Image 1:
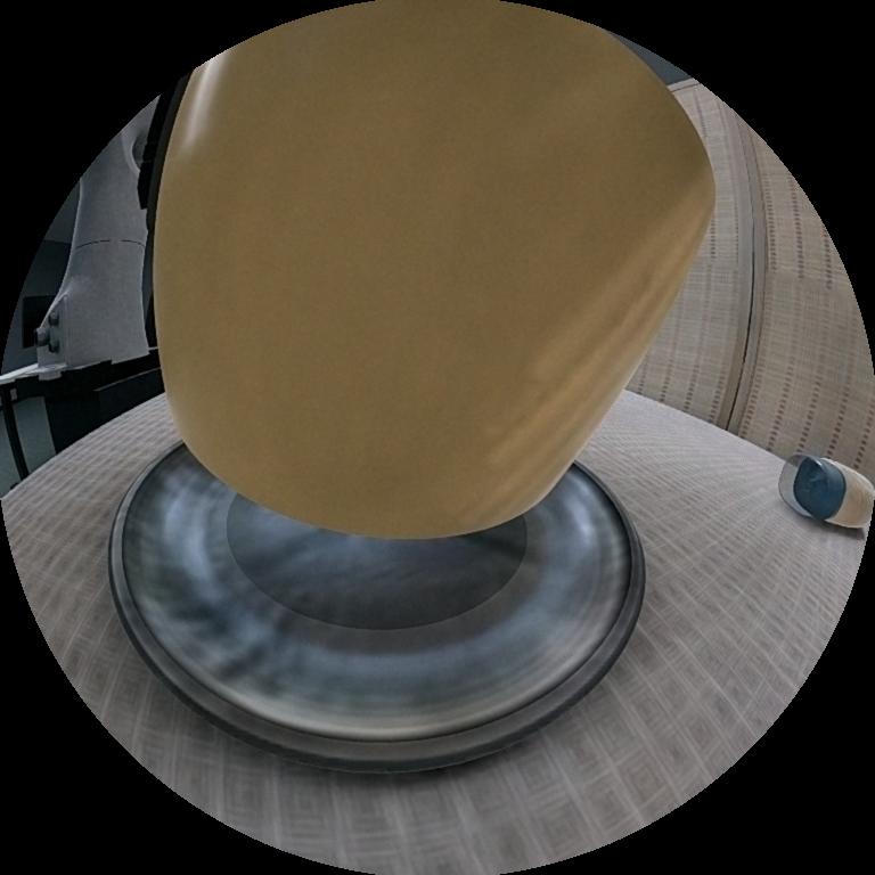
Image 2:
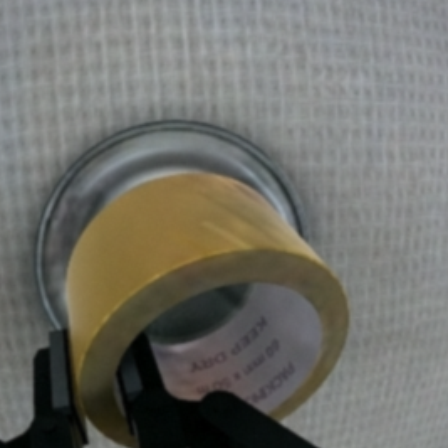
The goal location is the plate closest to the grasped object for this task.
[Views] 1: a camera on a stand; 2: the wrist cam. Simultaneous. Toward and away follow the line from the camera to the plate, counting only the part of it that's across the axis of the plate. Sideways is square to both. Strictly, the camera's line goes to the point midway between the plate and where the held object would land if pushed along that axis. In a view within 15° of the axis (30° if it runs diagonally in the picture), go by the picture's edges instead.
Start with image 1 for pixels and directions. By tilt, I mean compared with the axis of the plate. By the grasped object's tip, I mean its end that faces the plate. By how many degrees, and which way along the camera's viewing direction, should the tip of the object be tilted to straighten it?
19° toward the camera

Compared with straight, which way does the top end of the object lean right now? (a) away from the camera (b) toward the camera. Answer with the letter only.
b

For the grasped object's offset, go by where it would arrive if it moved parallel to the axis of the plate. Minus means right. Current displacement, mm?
1.2 mm

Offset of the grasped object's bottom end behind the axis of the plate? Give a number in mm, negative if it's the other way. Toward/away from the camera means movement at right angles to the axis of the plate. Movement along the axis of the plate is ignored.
0.8

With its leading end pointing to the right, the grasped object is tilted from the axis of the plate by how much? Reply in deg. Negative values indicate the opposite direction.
-9

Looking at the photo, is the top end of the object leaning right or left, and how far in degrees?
Right, 9°

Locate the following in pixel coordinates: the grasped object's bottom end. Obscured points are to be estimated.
(381, 356)

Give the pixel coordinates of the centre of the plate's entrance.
(379, 464)

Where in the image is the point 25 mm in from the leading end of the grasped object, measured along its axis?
(410, 256)

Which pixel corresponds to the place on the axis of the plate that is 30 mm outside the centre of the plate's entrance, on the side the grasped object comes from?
(387, 351)

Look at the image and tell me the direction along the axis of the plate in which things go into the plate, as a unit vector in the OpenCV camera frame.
[-0.12, 0.93, 0.34]

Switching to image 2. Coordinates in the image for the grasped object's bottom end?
(181, 280)

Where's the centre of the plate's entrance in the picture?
(177, 265)

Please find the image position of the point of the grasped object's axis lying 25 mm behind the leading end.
(198, 318)

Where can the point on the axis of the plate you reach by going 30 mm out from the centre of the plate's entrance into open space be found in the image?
(185, 283)

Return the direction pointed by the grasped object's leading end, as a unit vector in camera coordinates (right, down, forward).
[-0.26, -0.62, 0.74]

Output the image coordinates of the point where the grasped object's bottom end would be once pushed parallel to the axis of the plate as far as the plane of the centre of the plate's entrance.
(174, 264)

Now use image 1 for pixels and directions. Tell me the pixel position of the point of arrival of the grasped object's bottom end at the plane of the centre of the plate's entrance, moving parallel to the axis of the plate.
(374, 463)
